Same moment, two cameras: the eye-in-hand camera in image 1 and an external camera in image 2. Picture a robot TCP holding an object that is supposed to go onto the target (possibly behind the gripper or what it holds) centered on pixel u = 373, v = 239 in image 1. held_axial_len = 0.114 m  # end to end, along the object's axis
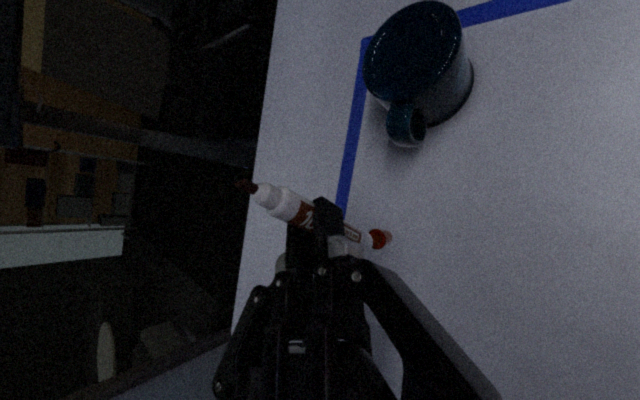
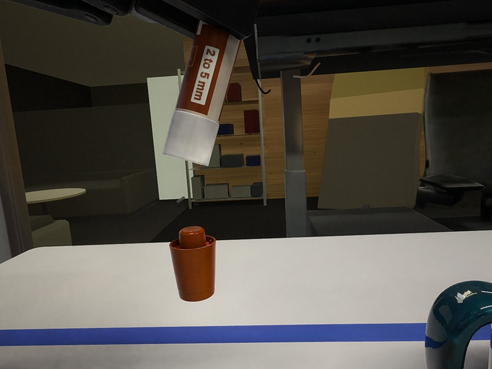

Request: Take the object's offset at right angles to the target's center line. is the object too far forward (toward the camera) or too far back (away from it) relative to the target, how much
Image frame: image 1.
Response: too far forward, 4.0 mm

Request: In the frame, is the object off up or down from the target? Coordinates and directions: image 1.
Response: down

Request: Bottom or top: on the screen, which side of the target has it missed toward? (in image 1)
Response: bottom

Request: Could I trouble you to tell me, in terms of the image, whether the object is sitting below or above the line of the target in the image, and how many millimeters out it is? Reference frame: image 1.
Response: Below, 1.0 mm

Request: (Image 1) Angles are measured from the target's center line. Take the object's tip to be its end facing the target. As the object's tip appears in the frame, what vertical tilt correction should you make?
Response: Tip tilted up
